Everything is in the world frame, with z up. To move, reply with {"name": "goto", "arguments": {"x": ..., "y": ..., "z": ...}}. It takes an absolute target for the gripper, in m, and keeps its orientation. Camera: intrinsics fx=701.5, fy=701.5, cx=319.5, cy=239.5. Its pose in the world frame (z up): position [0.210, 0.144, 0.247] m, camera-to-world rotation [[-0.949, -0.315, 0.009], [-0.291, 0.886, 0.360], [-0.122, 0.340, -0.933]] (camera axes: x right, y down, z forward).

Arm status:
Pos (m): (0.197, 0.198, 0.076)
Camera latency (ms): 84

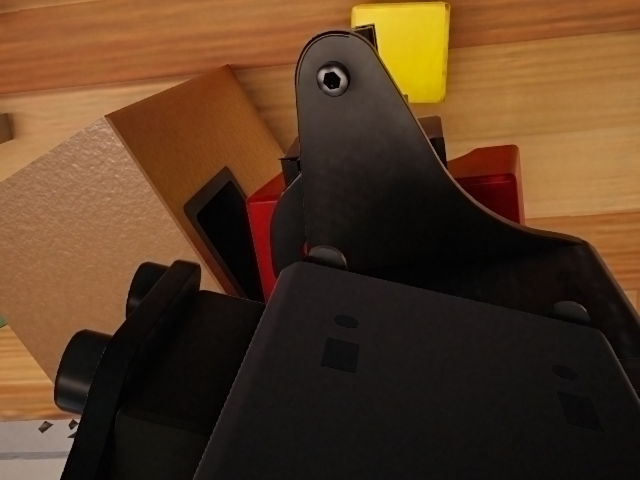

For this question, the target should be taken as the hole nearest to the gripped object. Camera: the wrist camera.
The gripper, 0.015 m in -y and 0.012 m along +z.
{"name": "goto", "arguments": {"x": 0.197, "y": 0.183, "z": 0.088}}

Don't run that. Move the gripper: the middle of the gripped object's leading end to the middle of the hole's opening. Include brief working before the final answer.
Now at (0.197, 0.198, 0.076)
Move by (0.005, 0.006, -0.001)
x: 0.197 + 0.005 = 0.202
y: 0.198 + 0.006 = 0.204
z: 0.076 - 0.001 = 0.075
Answer: {"name": "goto", "arguments": {"x": 0.202, "y": 0.204, "z": 0.075}}
